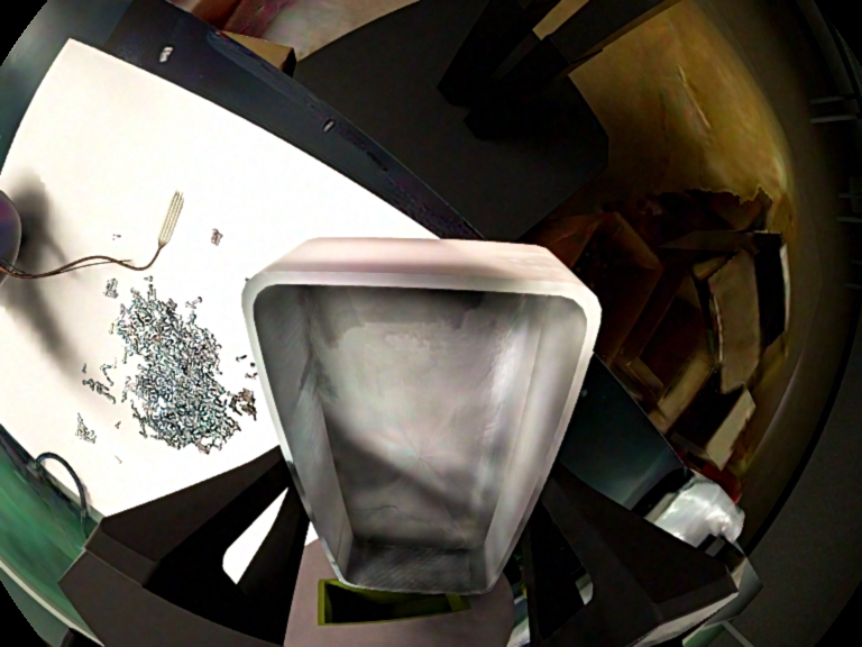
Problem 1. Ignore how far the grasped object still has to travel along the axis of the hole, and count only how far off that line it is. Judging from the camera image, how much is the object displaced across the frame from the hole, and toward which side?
13 mm toward the right
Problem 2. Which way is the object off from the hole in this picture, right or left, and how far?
Right, 13 mm
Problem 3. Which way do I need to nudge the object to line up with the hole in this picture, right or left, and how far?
Left, 13 mm
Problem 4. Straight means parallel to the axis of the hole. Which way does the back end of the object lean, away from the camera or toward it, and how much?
Toward the camera, 15 degrees.
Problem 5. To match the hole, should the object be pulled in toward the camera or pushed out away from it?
Pulled in
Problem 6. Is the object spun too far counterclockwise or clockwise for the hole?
Clockwise
